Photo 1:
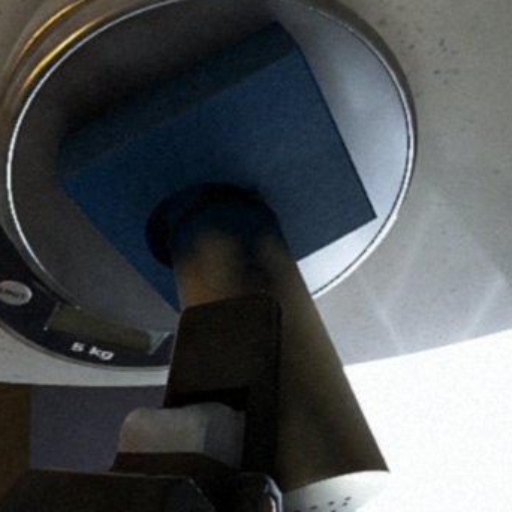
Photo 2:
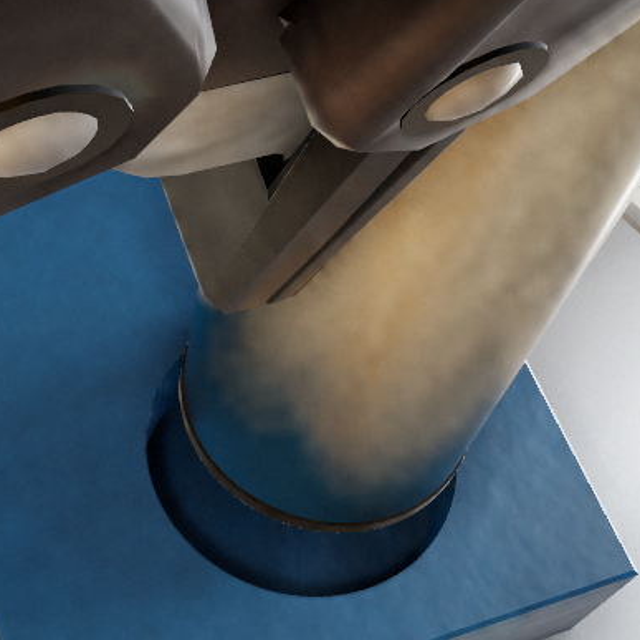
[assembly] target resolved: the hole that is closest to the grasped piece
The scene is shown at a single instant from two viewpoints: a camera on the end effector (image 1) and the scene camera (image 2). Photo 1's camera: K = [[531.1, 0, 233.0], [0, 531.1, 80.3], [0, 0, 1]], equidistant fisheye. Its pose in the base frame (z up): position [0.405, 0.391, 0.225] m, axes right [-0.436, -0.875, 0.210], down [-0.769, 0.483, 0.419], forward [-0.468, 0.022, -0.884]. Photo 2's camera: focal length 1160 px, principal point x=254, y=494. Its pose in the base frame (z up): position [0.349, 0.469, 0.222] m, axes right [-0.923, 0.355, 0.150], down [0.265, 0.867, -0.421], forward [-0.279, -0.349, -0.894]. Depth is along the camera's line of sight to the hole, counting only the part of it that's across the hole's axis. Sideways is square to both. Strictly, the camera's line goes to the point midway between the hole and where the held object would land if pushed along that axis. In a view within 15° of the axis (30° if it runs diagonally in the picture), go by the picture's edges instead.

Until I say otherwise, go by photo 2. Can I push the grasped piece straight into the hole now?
No. Shift the grasped piece 5.3 mm toward the camera. Then guide it straight in.
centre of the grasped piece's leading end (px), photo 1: x=224, y=238
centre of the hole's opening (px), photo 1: x=205, y=231
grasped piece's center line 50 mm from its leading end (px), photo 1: x=270, y=383
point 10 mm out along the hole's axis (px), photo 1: x=211, y=254
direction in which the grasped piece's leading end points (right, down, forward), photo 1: [-0.21, -0.41, 0.89]
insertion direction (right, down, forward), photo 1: [-0.21, -0.42, 0.88]
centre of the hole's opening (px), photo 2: x=303, y=447
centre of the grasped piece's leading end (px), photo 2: x=326, y=397
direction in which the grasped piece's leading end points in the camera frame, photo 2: [-0.14, 0.42, 0.89]
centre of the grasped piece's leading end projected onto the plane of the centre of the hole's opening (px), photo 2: x=321, y=409
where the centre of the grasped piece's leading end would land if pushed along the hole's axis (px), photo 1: x=222, y=232
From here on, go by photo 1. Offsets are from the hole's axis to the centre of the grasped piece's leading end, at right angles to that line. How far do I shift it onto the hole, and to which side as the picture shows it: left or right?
4.7 mm to the left
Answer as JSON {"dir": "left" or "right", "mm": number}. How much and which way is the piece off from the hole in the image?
{"dir": "right", "mm": 4.7}
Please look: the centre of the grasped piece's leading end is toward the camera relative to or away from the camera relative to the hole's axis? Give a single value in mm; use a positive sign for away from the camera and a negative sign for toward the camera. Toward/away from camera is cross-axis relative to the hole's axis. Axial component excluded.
2.5
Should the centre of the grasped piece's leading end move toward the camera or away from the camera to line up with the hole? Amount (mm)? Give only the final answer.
toward, 2.5 mm
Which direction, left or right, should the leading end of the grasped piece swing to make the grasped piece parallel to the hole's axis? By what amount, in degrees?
right, 0.2°
